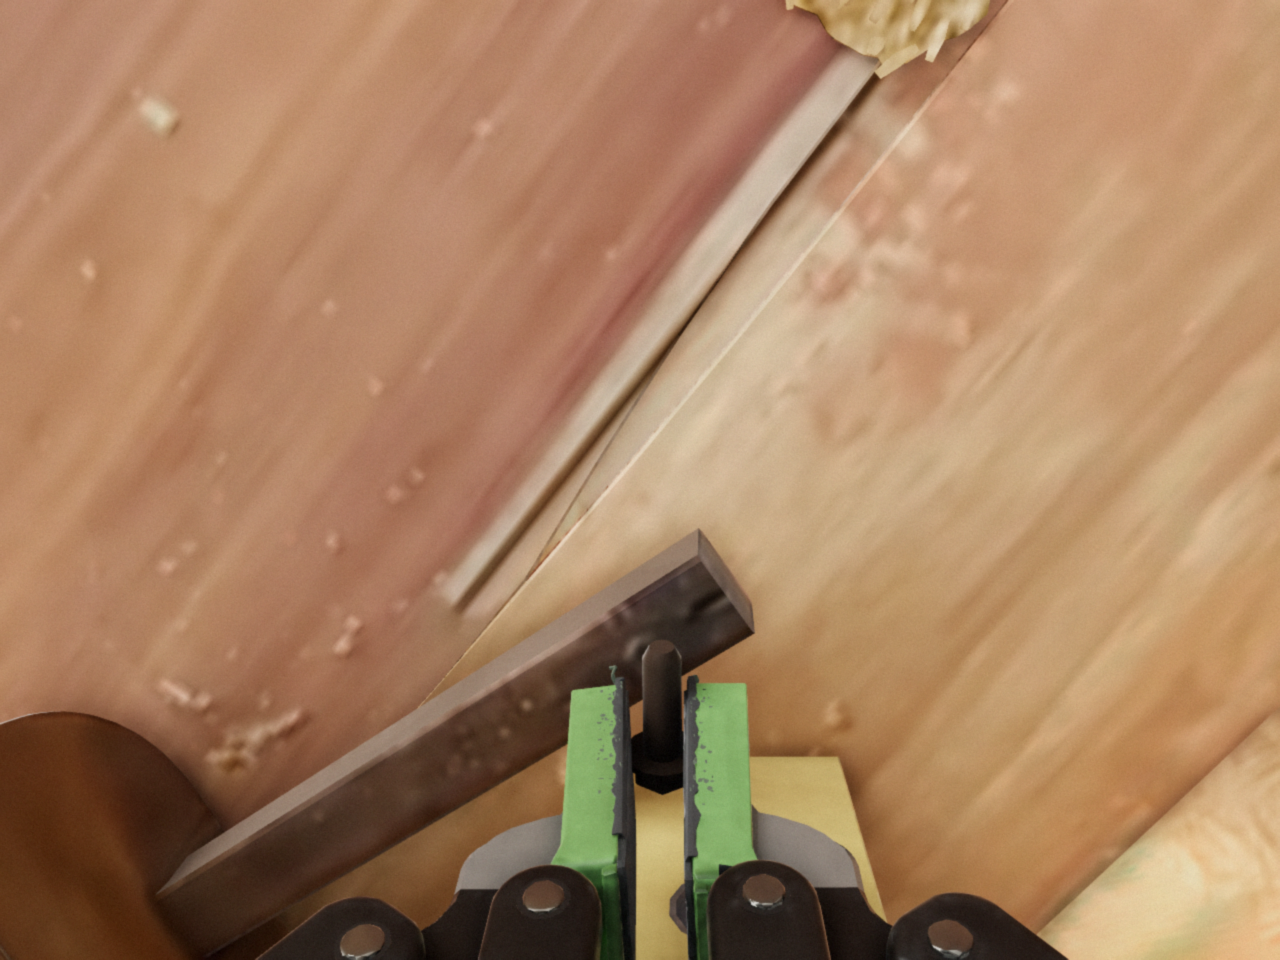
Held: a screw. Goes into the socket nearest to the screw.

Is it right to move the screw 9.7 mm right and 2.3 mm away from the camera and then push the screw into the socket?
No. Tilt the screw's tail end 11° away from the camera, pivoting on its leading end. Then make that move, and slide it straight in.
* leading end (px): [663, 775]
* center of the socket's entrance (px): [729, 907]
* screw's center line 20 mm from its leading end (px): [661, 661]
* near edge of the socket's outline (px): [731, 942]
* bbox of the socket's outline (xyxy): [676, 875, 782, 942]
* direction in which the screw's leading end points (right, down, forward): [0.02, 0.91, 0.40]
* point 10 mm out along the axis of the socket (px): [728, 849]
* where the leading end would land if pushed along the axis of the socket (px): [666, 916]
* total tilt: 11°
